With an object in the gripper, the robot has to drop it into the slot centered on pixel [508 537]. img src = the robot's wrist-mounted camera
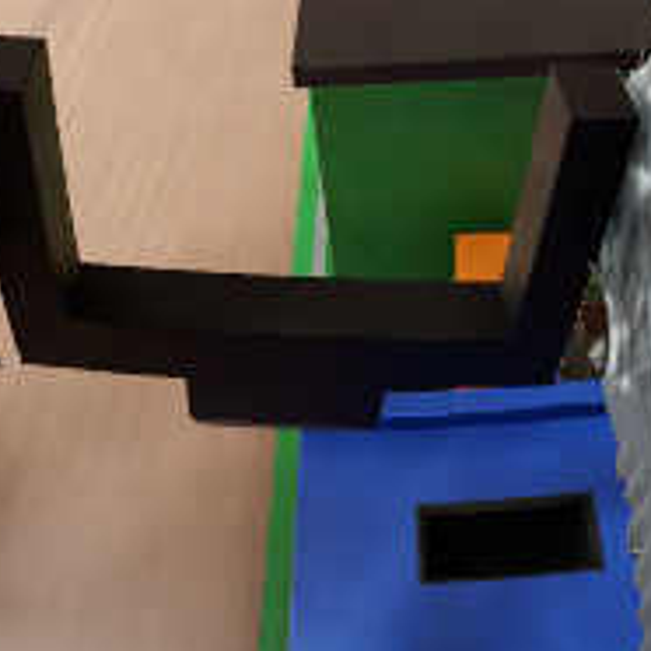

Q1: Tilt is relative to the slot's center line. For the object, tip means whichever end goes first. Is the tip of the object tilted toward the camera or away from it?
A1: toward
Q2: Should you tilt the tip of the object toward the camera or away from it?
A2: away
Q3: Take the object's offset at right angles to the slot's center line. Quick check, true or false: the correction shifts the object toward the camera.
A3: True
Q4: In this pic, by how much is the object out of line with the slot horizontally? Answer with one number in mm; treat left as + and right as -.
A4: +25.4 mm
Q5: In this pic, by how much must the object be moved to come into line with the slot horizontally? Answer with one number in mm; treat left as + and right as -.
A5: -25.4 mm
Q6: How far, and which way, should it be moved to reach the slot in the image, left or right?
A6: 25.4 mm right
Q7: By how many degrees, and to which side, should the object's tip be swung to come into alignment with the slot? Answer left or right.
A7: 8 degrees, right
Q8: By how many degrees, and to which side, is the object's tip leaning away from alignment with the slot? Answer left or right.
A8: 8 degrees, left
